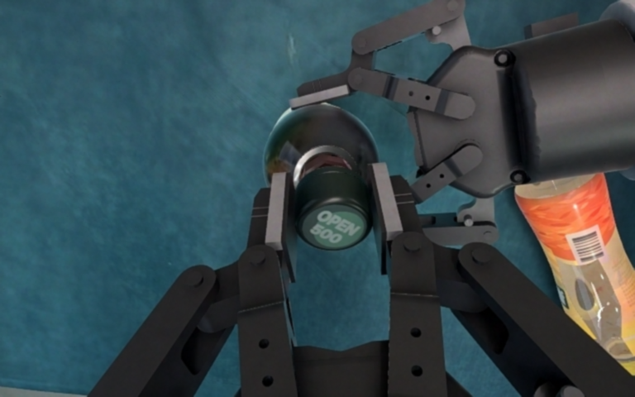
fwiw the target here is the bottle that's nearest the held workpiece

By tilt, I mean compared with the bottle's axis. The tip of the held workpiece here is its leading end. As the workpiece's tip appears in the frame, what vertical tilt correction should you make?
Tip tilted down
